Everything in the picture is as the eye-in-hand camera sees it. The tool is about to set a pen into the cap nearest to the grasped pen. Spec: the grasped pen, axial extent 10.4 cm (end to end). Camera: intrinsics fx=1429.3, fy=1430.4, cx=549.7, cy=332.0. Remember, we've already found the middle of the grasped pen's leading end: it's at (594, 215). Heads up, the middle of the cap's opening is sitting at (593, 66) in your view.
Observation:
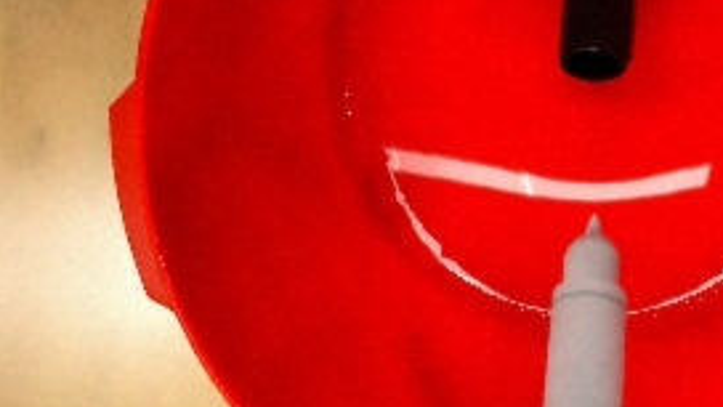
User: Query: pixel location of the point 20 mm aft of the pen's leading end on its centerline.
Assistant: (588, 324)
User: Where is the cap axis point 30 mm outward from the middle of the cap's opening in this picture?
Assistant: (581, 232)
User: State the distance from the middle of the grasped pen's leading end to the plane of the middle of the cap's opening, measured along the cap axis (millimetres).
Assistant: 28.0 mm
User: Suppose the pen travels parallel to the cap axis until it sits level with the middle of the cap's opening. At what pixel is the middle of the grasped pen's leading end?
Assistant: (605, 59)
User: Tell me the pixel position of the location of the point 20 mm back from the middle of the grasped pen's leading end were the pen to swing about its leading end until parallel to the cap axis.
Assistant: (586, 334)
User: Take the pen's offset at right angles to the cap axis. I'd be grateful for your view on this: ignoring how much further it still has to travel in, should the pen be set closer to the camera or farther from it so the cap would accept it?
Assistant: farther
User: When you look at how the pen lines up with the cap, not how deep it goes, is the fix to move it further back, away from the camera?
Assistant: Yes
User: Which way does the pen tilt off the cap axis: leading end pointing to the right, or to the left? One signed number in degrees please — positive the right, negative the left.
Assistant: 0
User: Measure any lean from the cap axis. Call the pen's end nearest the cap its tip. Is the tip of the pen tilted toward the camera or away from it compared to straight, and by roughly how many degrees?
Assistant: Away from the camera, 11°
